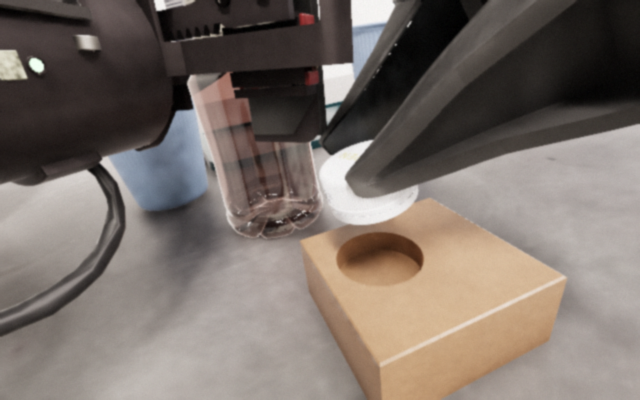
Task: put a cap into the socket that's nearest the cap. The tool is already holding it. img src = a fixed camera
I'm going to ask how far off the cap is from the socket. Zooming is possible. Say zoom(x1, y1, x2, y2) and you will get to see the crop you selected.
zoom(290, 140, 510, 360)
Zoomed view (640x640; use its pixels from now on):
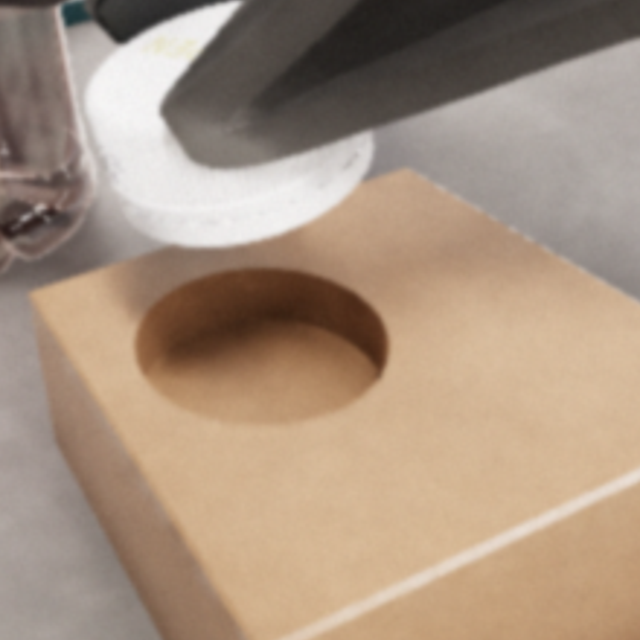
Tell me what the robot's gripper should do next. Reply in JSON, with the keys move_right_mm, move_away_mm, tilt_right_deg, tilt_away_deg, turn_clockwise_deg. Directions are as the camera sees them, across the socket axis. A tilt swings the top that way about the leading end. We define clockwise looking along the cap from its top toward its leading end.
{"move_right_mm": 0.8, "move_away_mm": 0.8, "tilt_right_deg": 11, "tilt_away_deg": 4, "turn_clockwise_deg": 0}
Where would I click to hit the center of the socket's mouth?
(258, 337)
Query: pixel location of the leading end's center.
(242, 167)
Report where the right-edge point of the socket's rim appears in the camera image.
(387, 334)
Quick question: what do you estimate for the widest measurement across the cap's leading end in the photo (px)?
260 px
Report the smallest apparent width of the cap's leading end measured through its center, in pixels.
134 px
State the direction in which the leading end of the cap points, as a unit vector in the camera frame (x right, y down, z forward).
[0.32, 0.82, 0.48]
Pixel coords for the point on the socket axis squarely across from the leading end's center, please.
(249, 164)
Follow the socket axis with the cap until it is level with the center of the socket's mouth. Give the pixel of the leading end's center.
(252, 341)
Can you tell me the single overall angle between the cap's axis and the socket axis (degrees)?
12 deg
